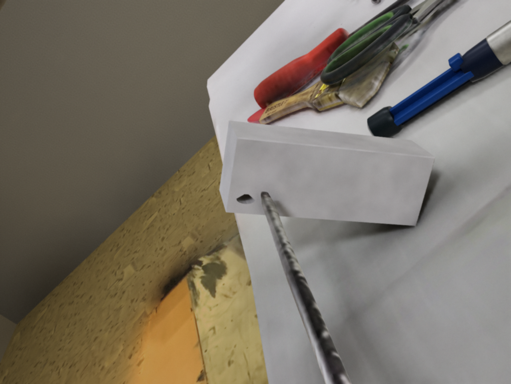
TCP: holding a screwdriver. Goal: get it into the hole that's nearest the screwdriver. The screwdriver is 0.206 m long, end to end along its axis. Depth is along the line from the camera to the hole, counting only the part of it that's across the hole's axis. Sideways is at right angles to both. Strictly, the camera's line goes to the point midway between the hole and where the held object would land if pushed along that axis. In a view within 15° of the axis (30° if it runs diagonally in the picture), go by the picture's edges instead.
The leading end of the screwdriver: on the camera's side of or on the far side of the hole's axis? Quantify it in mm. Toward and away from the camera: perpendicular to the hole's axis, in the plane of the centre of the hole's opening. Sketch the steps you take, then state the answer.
Leading end at [264, 192], hole at [245, 199]
Gap along the axis ≈ 10.2 mm
Pushed straight in, it lands at [259, 183]
Its miss has a component of 8.9 px towards the camera
Scale that way ≈ 2.17 px/mm
Offset = 8.9 / 2.17 = 4.1 mm
Answer: Camera's side, 4.1 mm
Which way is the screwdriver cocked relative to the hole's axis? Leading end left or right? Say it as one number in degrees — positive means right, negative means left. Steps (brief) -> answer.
Leading end at [264, 192]
50 mm back along its center line: [285, 250]
If it were straight, that would be at [293, 251]
The difference has a component of 6.2 px left
At about 3.12 px/mm, that's 6.2 / 3.12 = 2.0 mm
Its back end leans asin(2.0 / 50) = 2° that way, so its leading end points right
Answer: 2
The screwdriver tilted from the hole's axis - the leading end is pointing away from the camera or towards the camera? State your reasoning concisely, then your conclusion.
Leading end at [264, 192]
50 mm back along its center line: [285, 250]
If it were straight, that would be at [293, 251]
The difference has a component of 4.2 px towards the camera
At about 2.68 px/mm, that's 4.2 / 2.68 = 1.6 mm
Its back end leans asin(1.6 / 50) = 2° that way, so its leading end points away from the camera
Answer: Away
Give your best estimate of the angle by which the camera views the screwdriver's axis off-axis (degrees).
23°
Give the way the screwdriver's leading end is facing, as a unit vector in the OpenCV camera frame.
[-0.12, -0.37, 0.92]
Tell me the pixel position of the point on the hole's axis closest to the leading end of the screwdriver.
[249, 208]
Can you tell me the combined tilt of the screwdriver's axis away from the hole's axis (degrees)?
3°
